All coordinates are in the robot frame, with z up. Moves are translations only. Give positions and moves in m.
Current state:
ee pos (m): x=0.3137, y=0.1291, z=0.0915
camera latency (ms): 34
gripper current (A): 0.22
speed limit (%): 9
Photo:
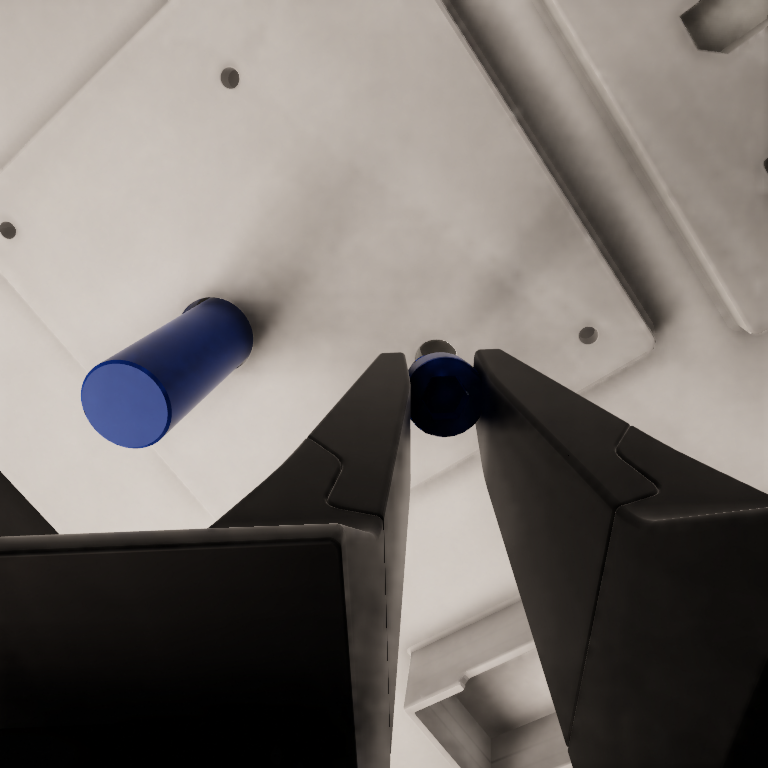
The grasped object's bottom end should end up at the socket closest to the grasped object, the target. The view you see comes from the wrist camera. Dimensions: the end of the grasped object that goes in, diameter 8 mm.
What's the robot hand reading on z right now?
0.0915
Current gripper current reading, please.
0.22 A
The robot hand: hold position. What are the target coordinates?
x=0.3137, y=0.1291, z=0.0915
